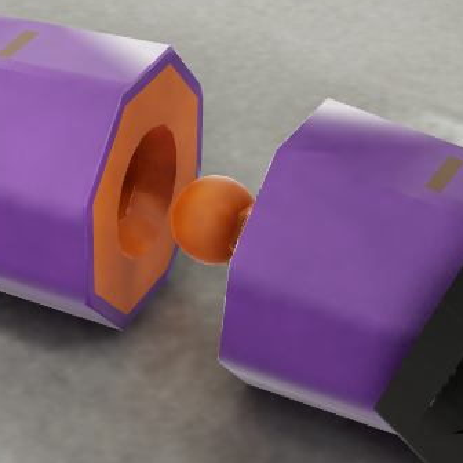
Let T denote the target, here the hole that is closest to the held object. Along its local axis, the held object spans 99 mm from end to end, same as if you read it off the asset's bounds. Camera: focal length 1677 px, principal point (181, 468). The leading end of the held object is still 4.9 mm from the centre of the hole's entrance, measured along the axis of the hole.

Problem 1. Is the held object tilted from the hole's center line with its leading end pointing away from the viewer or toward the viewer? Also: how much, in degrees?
0°
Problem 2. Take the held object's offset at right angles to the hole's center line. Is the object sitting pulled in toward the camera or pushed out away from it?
Pulled in toward the camera, 1.5 mm.
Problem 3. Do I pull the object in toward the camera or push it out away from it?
Push it out away from the camera, 1.5 mm.
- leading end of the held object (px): (176, 206)
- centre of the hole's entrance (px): (147, 191)
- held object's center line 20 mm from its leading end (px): (321, 257)
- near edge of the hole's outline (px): (122, 185)
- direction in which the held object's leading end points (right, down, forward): [-0.88, -0.36, 0.30]
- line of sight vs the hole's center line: 68°
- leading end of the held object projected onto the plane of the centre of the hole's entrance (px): (141, 197)
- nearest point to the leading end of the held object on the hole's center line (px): (182, 201)
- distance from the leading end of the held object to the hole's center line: 1.7 mm
